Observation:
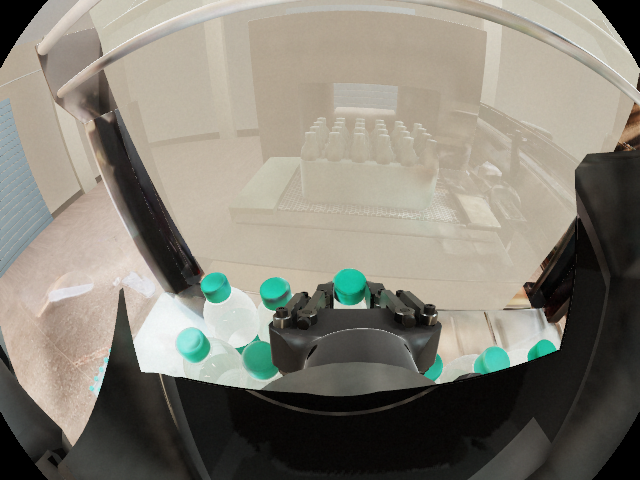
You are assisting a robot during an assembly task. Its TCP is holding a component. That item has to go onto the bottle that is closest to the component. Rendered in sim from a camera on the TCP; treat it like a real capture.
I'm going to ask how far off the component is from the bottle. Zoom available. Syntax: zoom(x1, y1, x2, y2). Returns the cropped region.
zoom(320, 240, 420, 340)
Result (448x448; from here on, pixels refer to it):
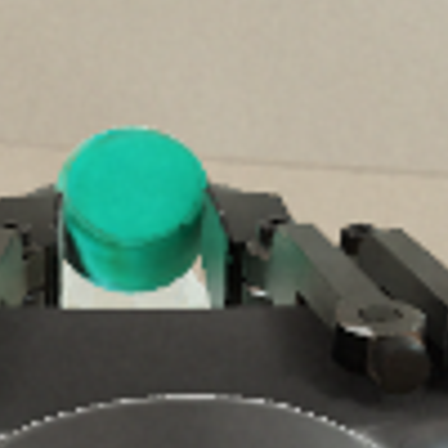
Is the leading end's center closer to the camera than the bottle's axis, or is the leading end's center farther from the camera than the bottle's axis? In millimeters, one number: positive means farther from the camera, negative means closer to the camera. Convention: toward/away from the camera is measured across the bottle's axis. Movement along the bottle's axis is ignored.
2.5
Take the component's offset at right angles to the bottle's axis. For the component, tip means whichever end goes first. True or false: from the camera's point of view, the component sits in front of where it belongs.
False
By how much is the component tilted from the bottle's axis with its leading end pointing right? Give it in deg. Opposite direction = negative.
1
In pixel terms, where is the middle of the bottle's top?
(131, 248)
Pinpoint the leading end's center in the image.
(130, 231)
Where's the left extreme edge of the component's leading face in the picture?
(57, 226)
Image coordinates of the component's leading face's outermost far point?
(135, 172)
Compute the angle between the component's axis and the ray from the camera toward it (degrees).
33°
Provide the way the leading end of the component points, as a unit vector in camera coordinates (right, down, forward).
[0.06, 0.71, 0.70]
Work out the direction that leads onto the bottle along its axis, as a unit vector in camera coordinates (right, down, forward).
[0.03, 0.77, 0.64]
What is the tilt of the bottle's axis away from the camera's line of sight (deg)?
38°
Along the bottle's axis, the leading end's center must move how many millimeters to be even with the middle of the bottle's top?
2.5 mm
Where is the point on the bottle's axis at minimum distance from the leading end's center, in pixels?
(132, 241)
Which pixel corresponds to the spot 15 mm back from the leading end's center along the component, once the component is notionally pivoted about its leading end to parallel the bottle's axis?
(134, 184)
